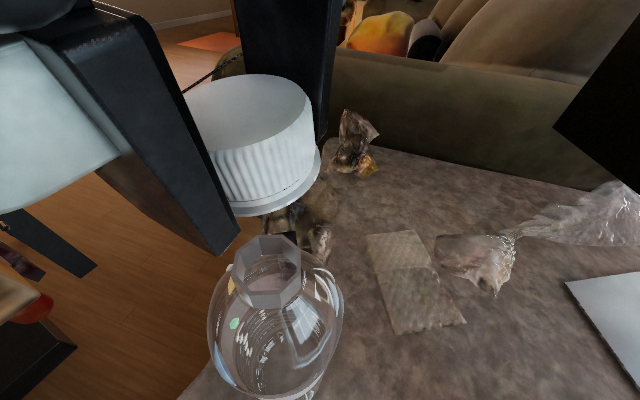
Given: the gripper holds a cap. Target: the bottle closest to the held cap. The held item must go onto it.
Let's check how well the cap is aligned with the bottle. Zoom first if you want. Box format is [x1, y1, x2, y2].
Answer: [120, 20, 460, 360]
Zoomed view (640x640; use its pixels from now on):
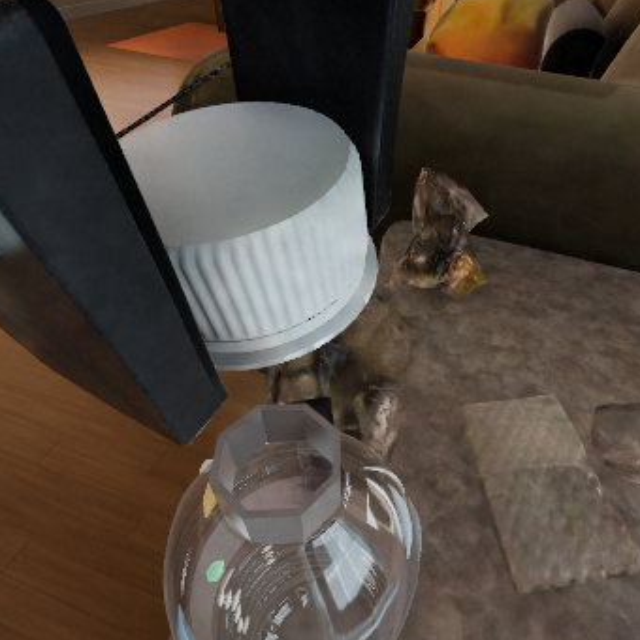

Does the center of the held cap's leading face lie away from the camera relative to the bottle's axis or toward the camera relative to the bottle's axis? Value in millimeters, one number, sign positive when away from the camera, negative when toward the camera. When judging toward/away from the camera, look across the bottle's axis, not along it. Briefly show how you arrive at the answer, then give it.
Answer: Leading end at (259, 274), bottle at (277, 455)
Gap along the axis ≈ 37.4 mm
Pushed straight on, it lands at (285, 432)
Its miss has a component of 20.4 px away from the camera
Scale that way ≈ 4.63 px/mm
Offset = 20.4 / 4.63 = 4.4 mm
=> 4.4

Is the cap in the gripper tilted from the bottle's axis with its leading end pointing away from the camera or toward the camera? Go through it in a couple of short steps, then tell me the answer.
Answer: If it were straight, the cap would be seen about 53° from end-on
It's seen about 50° from end-on
Its top leans 53 - 50 = 3° toward the camera, so its leading end points away from the camera
=> Away

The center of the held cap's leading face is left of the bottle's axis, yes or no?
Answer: No

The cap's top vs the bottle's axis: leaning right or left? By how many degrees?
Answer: Left, 8 degrees

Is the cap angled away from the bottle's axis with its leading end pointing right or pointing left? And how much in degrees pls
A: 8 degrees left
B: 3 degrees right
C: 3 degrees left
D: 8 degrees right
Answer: D
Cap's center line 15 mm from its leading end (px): (220, 165)
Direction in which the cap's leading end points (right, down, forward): [0.05, 0.62, 0.78]
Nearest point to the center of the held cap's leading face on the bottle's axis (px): (245, 298)
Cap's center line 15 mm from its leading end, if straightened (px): (240, 158)
